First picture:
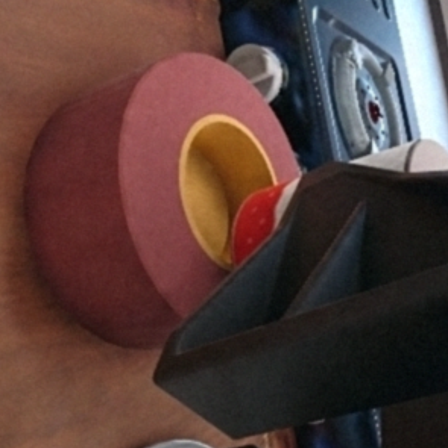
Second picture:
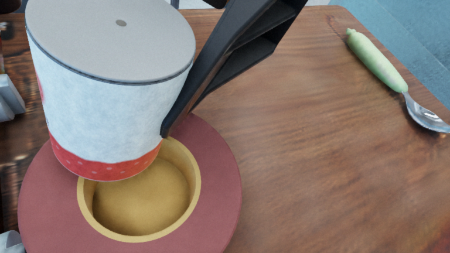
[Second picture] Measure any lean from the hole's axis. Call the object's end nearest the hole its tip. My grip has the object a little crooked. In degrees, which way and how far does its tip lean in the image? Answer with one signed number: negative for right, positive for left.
8°

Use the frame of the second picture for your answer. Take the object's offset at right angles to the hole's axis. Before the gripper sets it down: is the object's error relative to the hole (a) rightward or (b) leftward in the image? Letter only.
b

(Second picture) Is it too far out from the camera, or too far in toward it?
Too far out from the camera, 21.2 mm.

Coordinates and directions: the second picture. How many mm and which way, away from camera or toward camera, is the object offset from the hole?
21.2 mm away from the camera.
